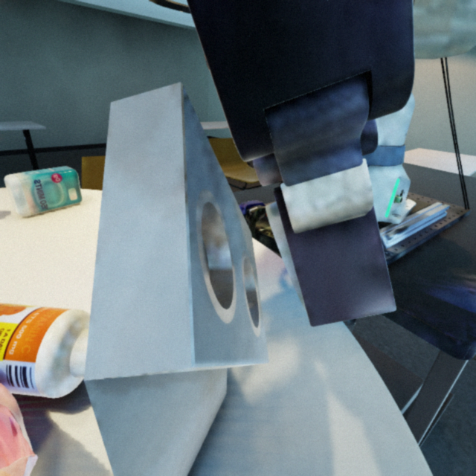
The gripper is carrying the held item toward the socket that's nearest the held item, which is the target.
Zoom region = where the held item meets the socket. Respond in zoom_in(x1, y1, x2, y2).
zoom_in(150, 120, 410, 380)
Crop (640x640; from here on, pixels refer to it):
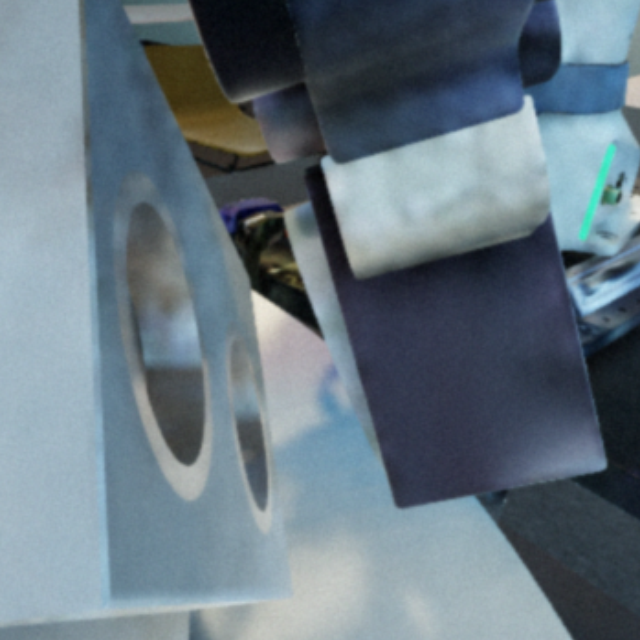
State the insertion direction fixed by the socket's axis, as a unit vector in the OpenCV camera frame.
[-0.97, 0.19, 0.16]
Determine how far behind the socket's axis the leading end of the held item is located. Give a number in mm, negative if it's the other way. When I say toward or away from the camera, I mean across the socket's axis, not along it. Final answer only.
-9.4
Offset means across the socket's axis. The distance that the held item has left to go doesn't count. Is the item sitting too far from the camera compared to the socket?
No
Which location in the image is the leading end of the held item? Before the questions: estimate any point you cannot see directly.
(337, 341)
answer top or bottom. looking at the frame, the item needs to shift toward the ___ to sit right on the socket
top
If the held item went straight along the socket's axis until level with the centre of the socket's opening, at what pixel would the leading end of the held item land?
(162, 371)
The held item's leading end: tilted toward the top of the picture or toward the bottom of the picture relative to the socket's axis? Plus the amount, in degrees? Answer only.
Down, 11 degrees
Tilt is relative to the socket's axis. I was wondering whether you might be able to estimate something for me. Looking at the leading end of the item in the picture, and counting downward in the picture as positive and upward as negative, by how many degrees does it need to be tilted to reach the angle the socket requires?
-11°
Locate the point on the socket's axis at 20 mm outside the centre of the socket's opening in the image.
(299, 308)
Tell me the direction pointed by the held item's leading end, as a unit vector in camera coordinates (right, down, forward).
[-0.91, 0.37, 0.19]
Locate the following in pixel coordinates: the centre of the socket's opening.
(171, 331)
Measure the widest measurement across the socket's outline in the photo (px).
268 px
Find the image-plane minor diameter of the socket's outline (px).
63 px
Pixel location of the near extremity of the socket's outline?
(133, 334)
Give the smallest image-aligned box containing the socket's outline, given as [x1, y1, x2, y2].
[126, 202, 204, 465]
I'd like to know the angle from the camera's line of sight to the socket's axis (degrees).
77 degrees
